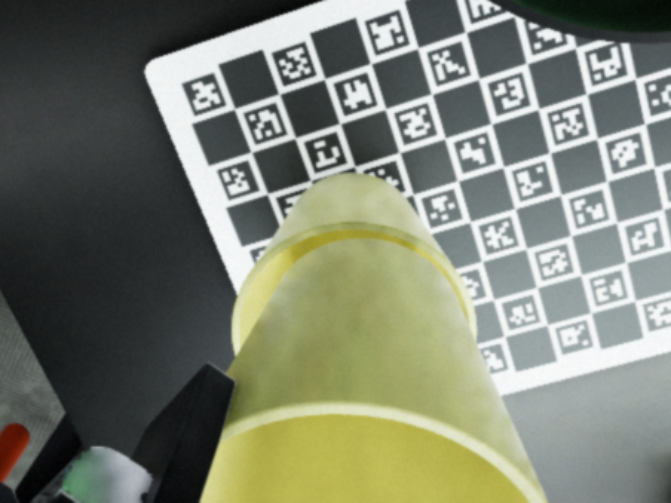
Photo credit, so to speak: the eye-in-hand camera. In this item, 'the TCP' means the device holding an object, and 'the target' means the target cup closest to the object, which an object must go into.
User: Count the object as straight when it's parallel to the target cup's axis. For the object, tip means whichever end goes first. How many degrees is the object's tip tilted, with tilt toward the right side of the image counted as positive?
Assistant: 3°
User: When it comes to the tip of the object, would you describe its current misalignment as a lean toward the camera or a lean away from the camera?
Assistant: Toward
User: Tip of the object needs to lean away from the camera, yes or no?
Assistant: Yes
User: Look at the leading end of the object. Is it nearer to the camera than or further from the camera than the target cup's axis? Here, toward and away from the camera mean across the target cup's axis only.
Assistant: nearer
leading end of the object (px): x=364, y=320
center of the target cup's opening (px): x=353, y=336
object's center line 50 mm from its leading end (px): x=357, y=447
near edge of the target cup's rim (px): x=350, y=229
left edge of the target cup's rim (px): x=238, y=338
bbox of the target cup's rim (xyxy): [239, 230, 467, 432]
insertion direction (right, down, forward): [0.03, -0.27, 0.96]
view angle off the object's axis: 34 degrees
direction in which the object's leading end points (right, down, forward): [0.08, -0.32, 0.94]
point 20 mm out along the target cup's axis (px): x=353, y=375
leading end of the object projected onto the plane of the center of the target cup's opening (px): x=364, y=312
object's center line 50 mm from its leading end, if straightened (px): x=370, y=438
